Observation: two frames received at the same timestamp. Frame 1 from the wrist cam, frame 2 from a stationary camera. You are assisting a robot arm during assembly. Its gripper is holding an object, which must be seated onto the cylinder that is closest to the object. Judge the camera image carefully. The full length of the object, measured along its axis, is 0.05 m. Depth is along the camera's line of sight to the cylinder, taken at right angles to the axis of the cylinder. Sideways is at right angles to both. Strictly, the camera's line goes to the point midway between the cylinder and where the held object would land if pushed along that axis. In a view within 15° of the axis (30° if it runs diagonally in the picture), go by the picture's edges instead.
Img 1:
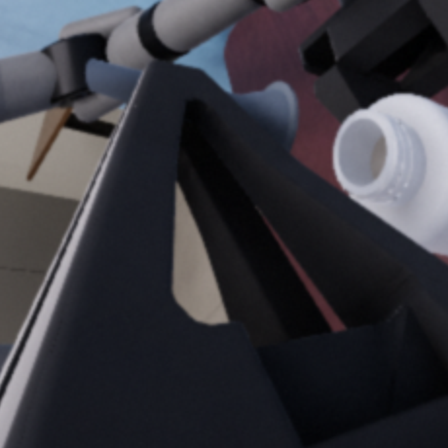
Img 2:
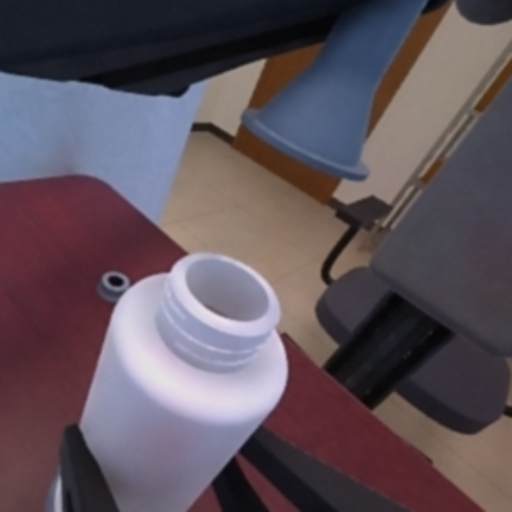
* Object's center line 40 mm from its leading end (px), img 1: (125, 84)
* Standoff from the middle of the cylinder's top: 32.1 mm
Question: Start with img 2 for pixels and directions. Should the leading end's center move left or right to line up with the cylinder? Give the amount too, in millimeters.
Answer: Left, 0.1 mm
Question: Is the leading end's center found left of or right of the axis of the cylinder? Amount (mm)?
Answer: Right, 0.1 mm
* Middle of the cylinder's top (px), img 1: (361, 151)
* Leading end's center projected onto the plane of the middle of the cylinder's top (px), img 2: (228, 286)
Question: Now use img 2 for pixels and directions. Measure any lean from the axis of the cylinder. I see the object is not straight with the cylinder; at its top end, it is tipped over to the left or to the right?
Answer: It is tipped to the right.
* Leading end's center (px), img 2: (302, 145)
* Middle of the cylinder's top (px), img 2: (227, 287)
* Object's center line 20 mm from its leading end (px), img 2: (382, 9)
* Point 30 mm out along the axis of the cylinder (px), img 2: (295, 157)
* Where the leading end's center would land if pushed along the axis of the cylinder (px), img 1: (360, 152)
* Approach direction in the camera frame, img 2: [-0.29, 0.76, 0.58]
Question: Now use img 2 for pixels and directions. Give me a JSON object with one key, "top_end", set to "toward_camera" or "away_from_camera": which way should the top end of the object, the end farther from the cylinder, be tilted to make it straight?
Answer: {"top_end": "toward_camera"}
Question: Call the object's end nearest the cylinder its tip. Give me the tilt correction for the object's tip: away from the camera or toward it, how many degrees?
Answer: Away from the camera, 3°
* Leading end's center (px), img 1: (273, 125)
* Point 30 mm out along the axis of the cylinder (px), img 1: (280, 125)
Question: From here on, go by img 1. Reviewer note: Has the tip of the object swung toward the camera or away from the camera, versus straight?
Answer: The tip has swung 4° toward the camera.
